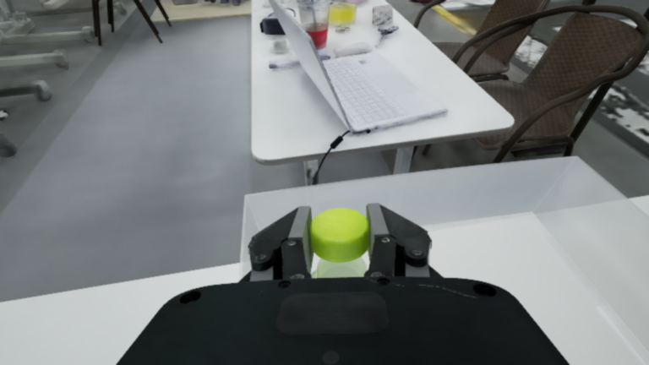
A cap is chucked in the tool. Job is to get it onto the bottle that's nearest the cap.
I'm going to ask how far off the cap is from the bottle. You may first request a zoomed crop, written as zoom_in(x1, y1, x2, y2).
zoom_in(280, 190, 410, 320)
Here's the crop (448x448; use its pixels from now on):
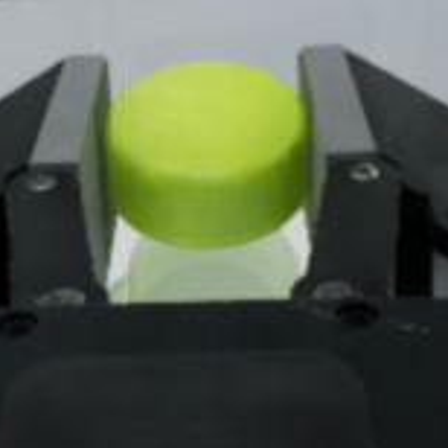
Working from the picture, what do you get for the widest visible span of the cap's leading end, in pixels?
201
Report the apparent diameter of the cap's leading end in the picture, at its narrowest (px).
128
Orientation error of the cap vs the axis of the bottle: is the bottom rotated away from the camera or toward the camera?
toward
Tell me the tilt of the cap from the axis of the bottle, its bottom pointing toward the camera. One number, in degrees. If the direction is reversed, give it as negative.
15.1
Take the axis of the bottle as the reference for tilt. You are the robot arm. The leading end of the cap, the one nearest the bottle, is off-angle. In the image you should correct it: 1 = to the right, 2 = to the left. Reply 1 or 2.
2
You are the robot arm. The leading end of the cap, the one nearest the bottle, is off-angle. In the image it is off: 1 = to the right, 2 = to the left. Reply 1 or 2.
1
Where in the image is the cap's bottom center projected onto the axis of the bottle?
(215, 244)
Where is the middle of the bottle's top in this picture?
(214, 273)
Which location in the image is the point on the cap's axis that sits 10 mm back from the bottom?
(205, 125)
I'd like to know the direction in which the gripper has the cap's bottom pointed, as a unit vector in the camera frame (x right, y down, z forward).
[0.07, 0.88, 0.47]
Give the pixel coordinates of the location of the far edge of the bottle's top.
(216, 200)
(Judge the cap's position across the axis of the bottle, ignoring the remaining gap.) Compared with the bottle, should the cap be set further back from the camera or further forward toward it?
Further forward
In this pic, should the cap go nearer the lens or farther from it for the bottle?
Nearer
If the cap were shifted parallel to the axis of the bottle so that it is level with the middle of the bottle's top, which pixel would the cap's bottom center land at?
(207, 209)
